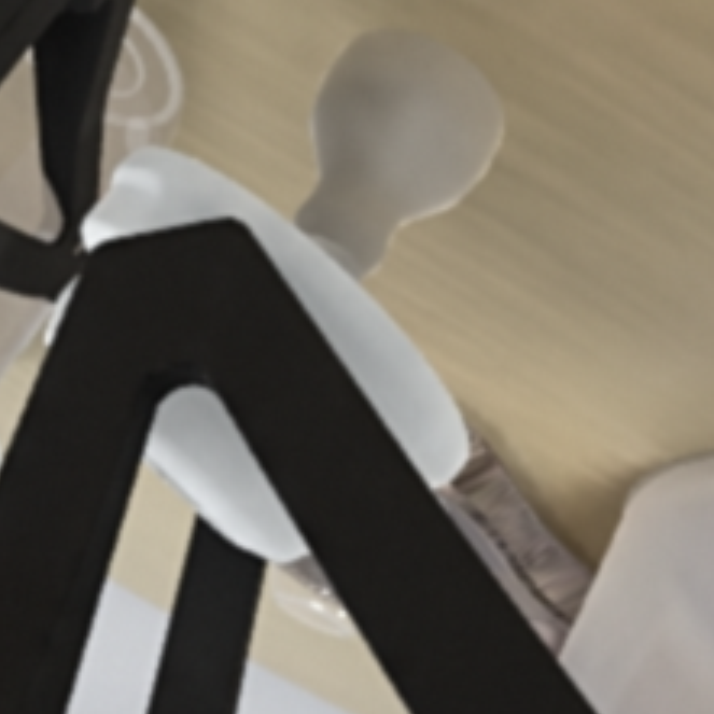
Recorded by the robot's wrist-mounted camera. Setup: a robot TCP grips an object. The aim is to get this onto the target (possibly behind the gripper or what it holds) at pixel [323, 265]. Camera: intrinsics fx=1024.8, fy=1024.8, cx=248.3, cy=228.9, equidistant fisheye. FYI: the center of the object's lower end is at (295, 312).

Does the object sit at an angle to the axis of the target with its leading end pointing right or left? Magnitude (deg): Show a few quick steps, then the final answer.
Leading end at (295, 312)
20 mm back along its center line: (174, 439)
If it were straight, that would be at (209, 457)
The difference has a component of 40.3 px left
At about 9.23 px/mm, that's 40.3 / 9.23 = 4.4 mm
Its back end leans asin(4.4 / 20) = 13° that way, so its leading end points right
Answer: Right, 13 degrees

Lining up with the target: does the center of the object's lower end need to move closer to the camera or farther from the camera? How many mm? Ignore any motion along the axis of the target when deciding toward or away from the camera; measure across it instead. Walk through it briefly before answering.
Leading end at (295, 312), target at (323, 265)
Gap along the axis ≈ 8.3 mm
Pushed straight on, it lands at (327, 257)
Its miss has a component of 8.6 px closer to the camera
Scale that way ≈ 4.12 px/mm
Offset = 8.6 / 4.12 = 2.1 mm
Answer: Farther, 2.1 mm

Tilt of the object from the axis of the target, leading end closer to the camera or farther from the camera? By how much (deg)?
Closer, 12 degrees
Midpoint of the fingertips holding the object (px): (229, 338)
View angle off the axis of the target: 61 degrees
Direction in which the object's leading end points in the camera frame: [0.68, -0.69, 0.26]
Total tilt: 17 degrees
